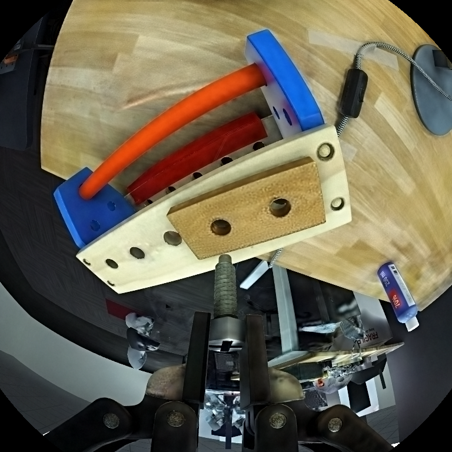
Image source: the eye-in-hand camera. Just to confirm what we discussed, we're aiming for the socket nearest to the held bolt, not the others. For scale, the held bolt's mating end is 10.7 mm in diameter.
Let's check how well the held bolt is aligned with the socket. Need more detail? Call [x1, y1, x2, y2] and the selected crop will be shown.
[170, 190, 310, 330]
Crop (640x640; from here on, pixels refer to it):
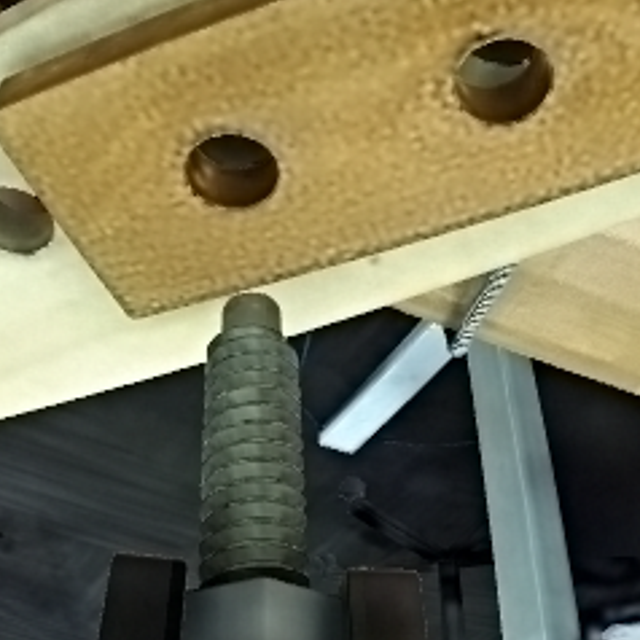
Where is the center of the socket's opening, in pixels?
[231, 174]
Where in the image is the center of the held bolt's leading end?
[251, 310]
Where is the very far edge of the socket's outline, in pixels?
[229, 209]
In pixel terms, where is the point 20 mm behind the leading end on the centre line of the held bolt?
[252, 442]
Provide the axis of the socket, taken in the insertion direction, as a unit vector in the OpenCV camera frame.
[0.05, -0.61, 0.79]
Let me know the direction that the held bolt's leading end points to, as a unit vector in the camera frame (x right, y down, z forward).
[-0.01, -0.61, 0.79]
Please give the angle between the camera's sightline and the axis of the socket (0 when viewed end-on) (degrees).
39 degrees
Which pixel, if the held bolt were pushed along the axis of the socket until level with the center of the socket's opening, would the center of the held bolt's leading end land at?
[256, 232]
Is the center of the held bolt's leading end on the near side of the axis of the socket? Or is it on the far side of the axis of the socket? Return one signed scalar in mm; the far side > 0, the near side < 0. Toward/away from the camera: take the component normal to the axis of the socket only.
10
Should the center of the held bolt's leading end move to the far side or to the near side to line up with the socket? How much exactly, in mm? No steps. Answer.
Near side, 10 mm
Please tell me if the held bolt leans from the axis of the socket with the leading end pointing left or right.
Left
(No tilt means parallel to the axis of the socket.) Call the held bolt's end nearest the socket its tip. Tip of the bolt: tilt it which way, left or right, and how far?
3° to the right
